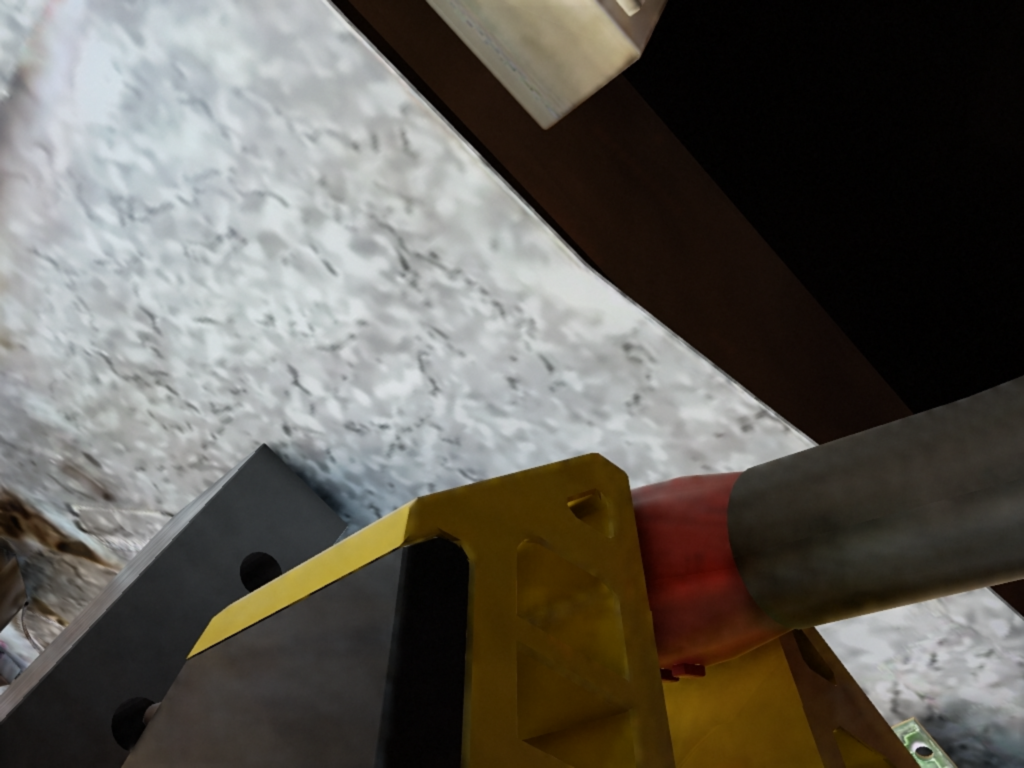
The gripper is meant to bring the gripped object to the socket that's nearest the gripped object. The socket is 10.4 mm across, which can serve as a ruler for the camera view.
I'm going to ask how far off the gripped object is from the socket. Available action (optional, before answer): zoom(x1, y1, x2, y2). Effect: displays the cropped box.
zoom(60, 648, 180, 768)
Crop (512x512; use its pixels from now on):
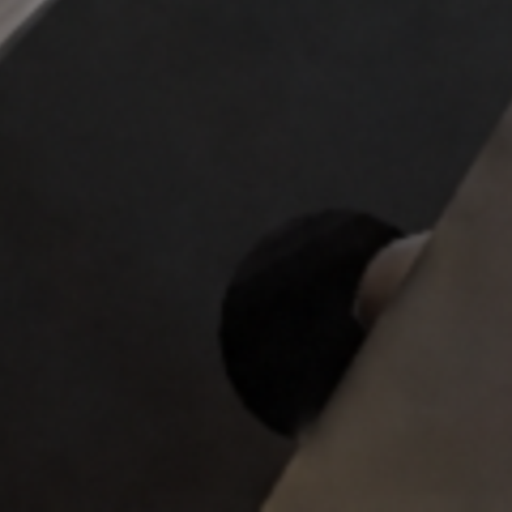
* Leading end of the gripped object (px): x=351, y=313
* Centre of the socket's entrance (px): x=334, y=327
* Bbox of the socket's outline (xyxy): [220, 210, 446, 447]
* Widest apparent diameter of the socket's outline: 239 px
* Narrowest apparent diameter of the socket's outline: 224 px
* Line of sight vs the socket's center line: 25°
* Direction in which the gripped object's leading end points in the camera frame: [-0.64, 0.33, 0.70]
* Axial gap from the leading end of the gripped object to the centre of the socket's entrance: 2.3 mm
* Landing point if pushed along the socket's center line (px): x=331, y=324
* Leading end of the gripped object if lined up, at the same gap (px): x=355, y=315
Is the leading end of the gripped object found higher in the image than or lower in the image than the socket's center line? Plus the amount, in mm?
Higher, 0.2 mm
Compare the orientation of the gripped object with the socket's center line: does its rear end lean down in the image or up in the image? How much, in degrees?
Down, 5°
